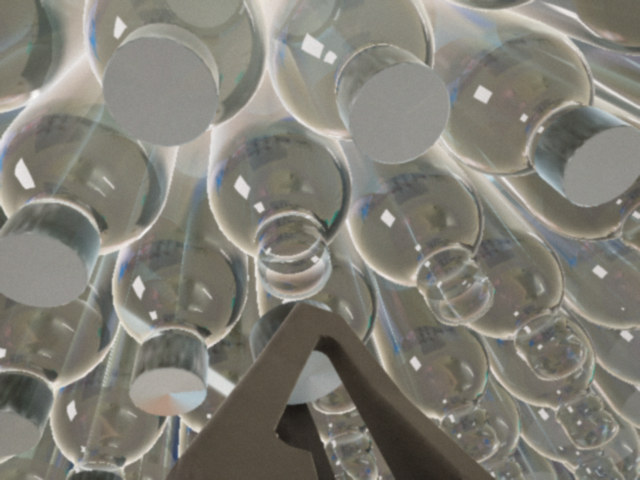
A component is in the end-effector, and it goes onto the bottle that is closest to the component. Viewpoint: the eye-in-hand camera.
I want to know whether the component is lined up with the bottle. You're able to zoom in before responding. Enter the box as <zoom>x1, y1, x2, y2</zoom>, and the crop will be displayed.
<zoom>190, 180, 390, 380</zoom>
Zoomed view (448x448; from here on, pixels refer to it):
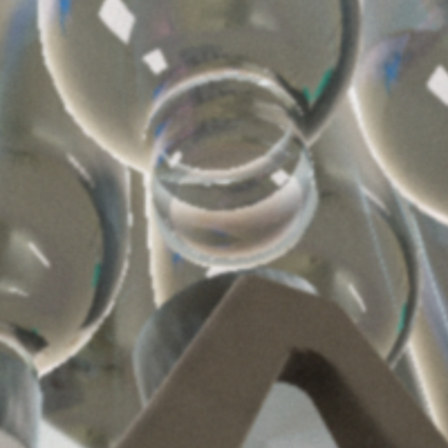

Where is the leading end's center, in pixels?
[231, 340]

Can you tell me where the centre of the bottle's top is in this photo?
[237, 207]

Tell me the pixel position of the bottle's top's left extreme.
[155, 222]

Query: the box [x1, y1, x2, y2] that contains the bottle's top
[155, 139, 318, 270]

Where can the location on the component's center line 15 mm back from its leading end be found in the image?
[261, 426]

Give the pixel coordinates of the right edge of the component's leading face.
[325, 312]

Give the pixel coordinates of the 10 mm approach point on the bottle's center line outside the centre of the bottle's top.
[245, 251]

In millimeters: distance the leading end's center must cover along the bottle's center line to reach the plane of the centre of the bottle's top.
17 mm

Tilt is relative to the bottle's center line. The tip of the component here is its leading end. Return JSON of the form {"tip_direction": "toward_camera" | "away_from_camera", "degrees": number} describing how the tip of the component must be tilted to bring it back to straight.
{"tip_direction": "away_from_camera", "degrees": 5}

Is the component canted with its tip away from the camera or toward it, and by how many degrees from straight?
Tip toward the camera, 5°

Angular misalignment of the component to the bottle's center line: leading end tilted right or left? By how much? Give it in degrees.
Left, 8°

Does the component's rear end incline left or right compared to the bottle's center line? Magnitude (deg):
Right, 8°

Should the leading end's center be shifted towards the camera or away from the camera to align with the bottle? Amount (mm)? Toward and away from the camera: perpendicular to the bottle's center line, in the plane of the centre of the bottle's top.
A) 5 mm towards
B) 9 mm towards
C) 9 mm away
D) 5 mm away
B

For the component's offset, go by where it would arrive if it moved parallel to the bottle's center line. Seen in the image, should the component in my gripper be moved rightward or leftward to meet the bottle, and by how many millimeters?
Rightward, 4 mm

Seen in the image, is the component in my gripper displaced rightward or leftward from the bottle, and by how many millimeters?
Leftward, 4 mm
